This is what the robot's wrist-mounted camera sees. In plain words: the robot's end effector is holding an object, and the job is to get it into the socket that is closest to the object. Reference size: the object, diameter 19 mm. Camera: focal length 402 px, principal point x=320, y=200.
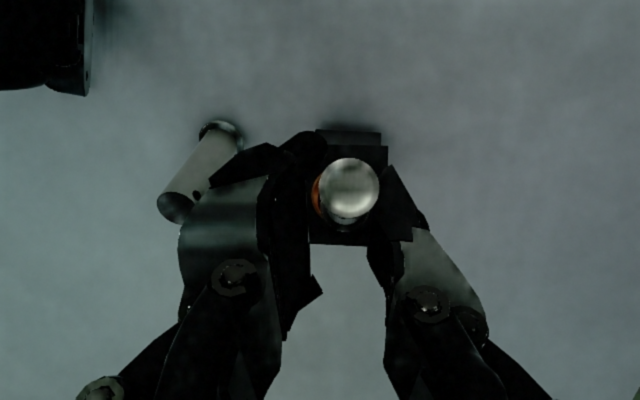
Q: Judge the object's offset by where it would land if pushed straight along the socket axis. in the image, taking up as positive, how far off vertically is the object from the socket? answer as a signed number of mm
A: -5 mm
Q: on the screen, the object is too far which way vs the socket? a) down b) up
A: a
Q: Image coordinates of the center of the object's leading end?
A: x=345, y=206
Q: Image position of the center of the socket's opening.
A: x=340, y=195
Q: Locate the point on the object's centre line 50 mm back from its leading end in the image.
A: x=347, y=193
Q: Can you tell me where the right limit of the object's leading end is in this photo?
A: x=370, y=206
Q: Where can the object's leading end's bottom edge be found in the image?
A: x=345, y=231
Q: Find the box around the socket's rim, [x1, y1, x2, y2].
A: [313, 168, 368, 222]
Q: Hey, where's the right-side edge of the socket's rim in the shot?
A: x=368, y=195
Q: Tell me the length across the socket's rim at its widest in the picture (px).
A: 55 px
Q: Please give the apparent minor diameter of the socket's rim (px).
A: 54 px
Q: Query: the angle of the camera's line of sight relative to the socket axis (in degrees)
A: 5.8 degrees
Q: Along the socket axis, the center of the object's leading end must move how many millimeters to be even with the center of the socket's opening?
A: Can't tell exactly from nearly end-on: probably 0 to 7 mm. A look from the side would settle it.
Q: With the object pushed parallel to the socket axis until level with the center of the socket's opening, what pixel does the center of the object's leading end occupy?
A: x=345, y=207
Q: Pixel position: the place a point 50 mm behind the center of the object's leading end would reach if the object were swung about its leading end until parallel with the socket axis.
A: x=344, y=193
